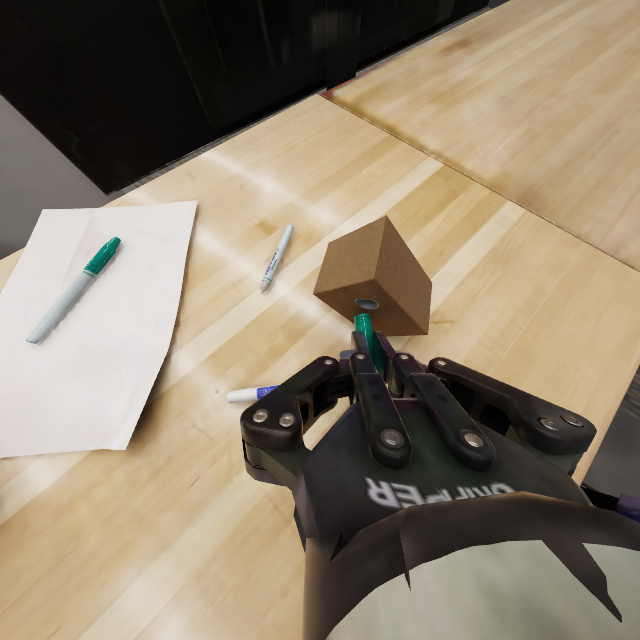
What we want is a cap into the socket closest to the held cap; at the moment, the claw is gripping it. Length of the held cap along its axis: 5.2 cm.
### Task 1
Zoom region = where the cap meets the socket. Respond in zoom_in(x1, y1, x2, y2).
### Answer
zoom_in(300, 280, 400, 380)
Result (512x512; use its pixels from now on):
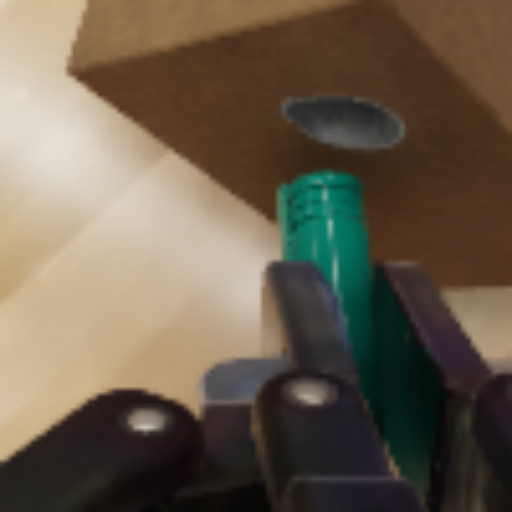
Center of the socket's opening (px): [341, 121]
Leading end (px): [318, 187]
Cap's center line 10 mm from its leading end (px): [325, 244]
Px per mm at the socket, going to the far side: 3.2
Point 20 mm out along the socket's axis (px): [316, 244]
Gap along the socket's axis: 4.6 mm
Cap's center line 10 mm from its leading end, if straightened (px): [307, 244]
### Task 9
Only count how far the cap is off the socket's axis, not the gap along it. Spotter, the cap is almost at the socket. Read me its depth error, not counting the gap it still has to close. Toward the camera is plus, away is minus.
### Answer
-14.3 mm
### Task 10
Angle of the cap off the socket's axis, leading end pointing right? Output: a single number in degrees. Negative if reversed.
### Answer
-16
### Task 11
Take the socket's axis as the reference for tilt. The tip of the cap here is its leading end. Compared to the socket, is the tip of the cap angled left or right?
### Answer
Left.
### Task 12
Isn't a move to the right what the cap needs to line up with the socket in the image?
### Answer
Yes
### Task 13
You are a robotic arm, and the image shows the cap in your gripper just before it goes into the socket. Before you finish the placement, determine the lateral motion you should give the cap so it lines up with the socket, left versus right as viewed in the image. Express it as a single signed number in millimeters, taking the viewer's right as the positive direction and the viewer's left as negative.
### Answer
+1.4 mm
